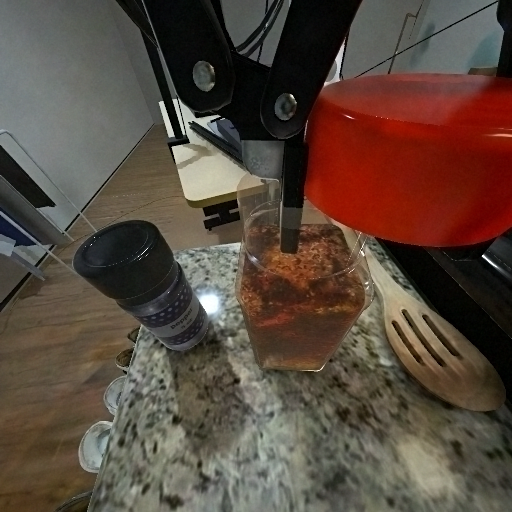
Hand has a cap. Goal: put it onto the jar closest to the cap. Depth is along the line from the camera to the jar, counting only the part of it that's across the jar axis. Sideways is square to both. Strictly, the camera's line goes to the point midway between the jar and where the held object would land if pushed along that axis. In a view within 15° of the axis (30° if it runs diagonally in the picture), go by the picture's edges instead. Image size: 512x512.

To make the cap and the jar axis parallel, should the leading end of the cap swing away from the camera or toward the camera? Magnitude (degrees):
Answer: 0 degrees
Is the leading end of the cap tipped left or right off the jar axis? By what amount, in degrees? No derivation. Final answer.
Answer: 1 degree left
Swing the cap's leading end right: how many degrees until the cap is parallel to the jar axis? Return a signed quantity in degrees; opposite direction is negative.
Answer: 1
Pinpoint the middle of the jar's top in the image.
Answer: (306,183)
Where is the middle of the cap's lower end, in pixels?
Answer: (390,182)
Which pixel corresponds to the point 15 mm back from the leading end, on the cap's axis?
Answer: (418,126)
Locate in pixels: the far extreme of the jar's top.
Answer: (321,155)
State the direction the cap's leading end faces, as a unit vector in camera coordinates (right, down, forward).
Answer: [0.05, 0.66, 0.75]
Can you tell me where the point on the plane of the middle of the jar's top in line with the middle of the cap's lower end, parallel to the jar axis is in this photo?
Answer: (386,191)
